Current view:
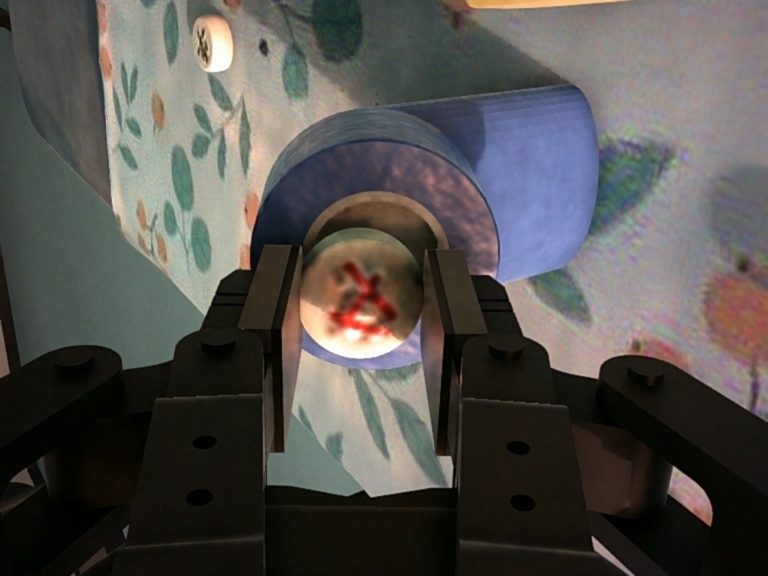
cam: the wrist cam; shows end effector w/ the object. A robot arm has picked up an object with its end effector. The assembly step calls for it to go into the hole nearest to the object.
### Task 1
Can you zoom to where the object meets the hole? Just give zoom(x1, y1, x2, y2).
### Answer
zoom(220, 150, 490, 420)
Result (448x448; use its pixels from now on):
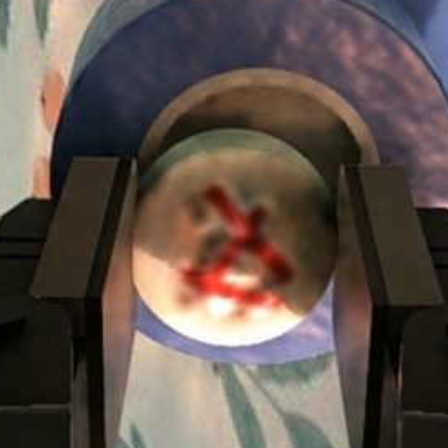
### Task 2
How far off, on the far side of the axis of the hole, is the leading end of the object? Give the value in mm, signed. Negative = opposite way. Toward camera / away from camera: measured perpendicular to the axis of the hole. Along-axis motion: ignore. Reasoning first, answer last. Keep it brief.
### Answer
Leading end at (232, 223), hole at (258, 186)
Gap along the axis ≈ 3.2 mm
Pushed straight in, it lands at (231, 212)
Its miss has a component of 24.4 px away from the camera
Scale that way ≈ 7.57 px/mm
Offset = 24.4 / 7.57 = 3.2 mm
Answer: 3.2
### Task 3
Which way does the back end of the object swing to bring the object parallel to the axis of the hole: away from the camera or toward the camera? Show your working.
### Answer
Leading end at (232, 223)
10 mm back along its center line: (232, 251)
If it were straight, that would be at (233, 260)
The difference has a component of 9.1 px toward the camera
At about 7.97 px/mm, that's 9.1 / 7.97 = 1.1 mm
Its back end leans asin(1.1 / 10) = 6° that way, so its leading end points away from the camera
Answer: Away
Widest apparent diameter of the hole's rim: 217 px
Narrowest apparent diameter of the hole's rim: 198 px
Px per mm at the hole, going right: 8.3
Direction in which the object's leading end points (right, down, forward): [-0.03, -0.31, 0.95]
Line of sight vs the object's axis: 18°
